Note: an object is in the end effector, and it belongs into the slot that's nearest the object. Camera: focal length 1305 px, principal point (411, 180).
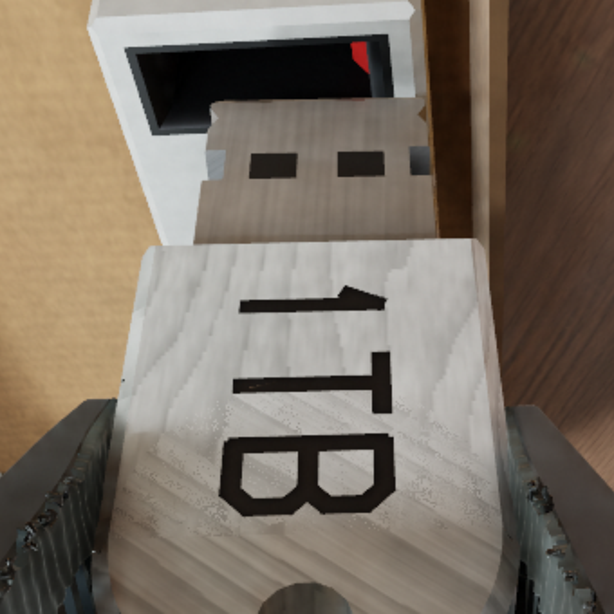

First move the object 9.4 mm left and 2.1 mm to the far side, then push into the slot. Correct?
Not yet. Tilt the object's back end 11° to the far side, pivoting on its leading end. Twist it 4° counterclockwise, as seen from its back end. Then make that move, and slide it straight in.

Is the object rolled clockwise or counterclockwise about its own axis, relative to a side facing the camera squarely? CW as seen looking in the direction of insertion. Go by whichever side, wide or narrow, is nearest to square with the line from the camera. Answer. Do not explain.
counterclockwise

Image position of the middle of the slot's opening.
(265, 86)

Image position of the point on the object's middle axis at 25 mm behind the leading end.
(318, 228)

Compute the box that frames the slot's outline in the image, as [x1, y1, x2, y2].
[138, 42, 385, 128]

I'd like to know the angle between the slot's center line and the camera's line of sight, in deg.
47

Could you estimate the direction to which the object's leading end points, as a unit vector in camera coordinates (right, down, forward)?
[-0.04, -0.64, 0.77]

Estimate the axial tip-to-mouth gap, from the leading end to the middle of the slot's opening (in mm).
9.9

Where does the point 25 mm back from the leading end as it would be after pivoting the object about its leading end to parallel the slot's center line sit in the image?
(316, 250)

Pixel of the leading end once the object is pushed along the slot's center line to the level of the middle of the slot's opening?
(321, 81)
